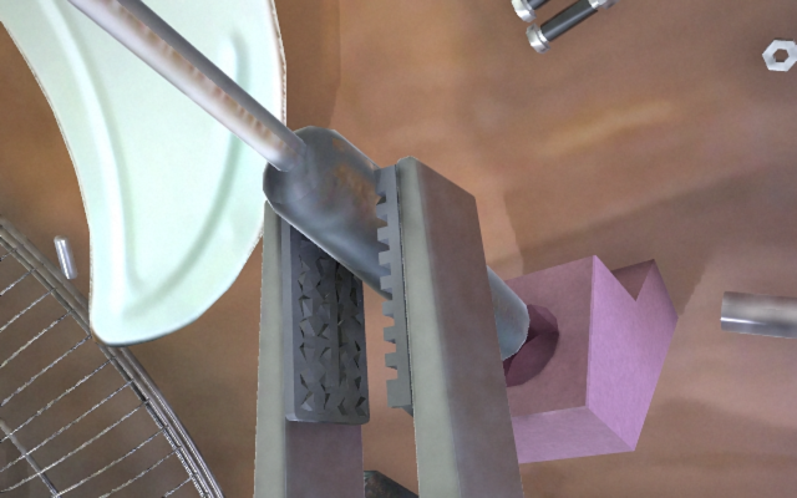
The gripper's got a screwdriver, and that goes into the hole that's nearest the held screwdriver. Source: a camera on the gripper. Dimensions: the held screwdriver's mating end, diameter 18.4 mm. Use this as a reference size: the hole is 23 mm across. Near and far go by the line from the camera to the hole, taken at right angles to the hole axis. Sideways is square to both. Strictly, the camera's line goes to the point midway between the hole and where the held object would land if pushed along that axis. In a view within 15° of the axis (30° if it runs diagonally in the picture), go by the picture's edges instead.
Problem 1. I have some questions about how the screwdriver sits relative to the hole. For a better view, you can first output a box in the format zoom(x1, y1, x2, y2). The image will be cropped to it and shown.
zoom(440, 280, 600, 440)
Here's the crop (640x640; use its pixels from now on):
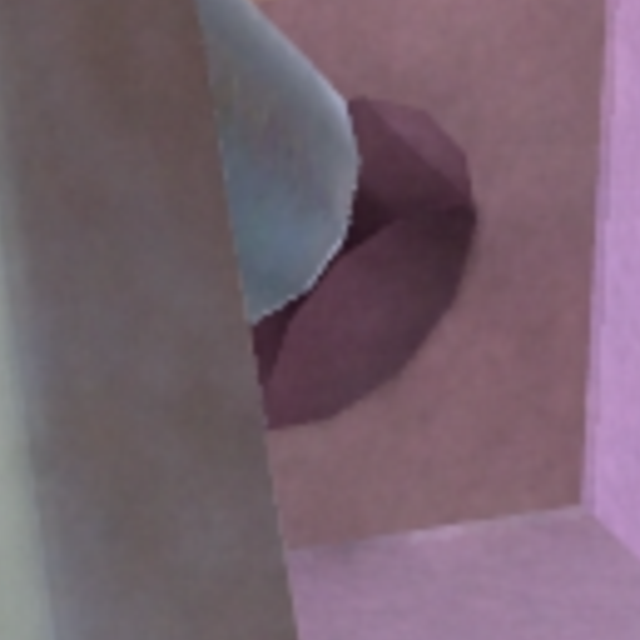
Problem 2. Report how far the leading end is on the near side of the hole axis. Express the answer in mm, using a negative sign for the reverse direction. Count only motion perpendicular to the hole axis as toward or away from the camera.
1
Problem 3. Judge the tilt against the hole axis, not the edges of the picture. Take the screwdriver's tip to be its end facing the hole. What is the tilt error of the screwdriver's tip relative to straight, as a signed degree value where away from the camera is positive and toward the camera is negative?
+15°
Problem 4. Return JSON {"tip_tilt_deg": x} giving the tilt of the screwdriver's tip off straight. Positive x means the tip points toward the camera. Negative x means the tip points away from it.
{"tip_tilt_deg": -15}
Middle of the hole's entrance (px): (309, 259)
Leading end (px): (237, 203)
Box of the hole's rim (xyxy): [153, 97, 477, 431]
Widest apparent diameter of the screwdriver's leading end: 272 px
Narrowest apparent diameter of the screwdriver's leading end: 233 px
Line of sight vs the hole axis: 46°
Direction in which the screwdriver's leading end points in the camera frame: [0.52, 0.42, 0.74]
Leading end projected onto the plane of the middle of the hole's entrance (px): (309, 269)
